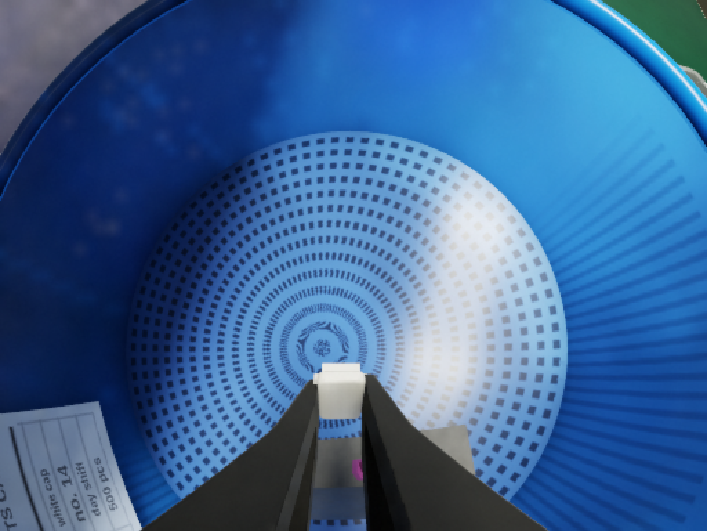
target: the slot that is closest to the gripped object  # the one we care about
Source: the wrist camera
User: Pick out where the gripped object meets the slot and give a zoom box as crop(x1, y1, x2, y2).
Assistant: crop(270, 340, 440, 510)
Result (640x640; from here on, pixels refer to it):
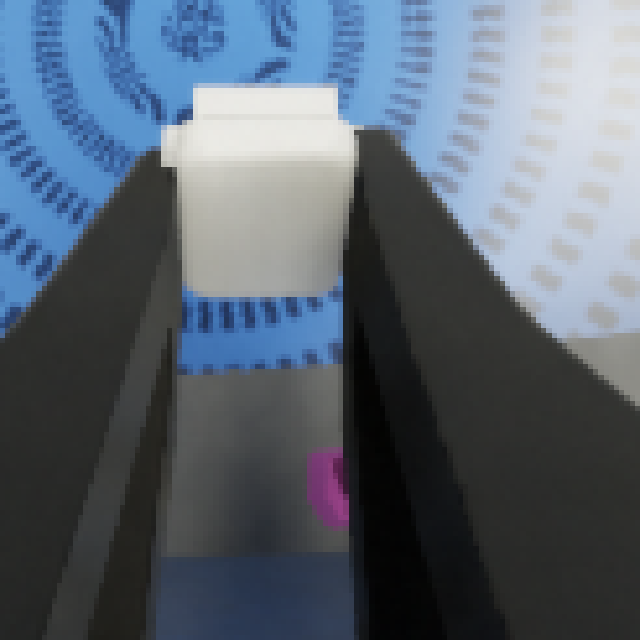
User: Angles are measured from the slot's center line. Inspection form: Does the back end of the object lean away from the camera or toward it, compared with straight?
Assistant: The back end leans 13° toward the camera.
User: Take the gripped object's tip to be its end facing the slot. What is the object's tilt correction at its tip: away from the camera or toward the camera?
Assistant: The tip needs 13° toward the camera.
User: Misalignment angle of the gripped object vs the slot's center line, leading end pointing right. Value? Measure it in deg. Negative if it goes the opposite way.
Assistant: -11
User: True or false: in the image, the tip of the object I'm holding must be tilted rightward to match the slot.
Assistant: True
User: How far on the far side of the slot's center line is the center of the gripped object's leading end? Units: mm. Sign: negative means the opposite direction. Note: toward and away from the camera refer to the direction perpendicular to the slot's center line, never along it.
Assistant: 6.2
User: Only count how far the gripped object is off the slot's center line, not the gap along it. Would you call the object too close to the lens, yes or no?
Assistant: No
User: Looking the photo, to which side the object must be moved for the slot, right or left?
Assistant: Right
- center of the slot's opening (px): [405, 483]
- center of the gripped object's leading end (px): [260, 268]
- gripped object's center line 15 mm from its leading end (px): [263, 180]
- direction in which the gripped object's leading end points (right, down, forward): [-0.05, 0.78, 0.62]
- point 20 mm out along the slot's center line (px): [373, 388]
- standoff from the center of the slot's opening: 35.3 mm
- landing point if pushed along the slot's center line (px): [336, 456]
